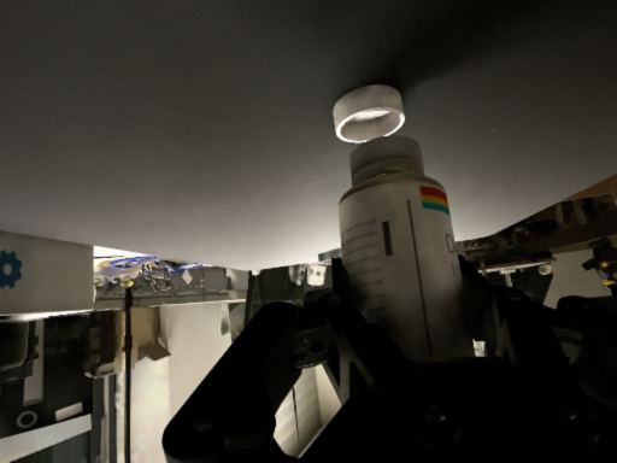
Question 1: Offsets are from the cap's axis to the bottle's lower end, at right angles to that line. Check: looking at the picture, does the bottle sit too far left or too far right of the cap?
Too far right
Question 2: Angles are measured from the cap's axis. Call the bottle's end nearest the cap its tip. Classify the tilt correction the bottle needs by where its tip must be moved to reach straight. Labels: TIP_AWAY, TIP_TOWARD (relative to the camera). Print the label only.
TIP_TOWARD
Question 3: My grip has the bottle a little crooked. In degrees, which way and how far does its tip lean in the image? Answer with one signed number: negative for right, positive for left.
-2.5°
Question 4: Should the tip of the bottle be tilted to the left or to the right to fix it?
The tip should be tilted to the left.
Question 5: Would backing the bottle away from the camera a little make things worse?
No
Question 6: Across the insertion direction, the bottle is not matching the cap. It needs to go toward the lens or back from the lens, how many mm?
Back from the lens, 21.2 mm.
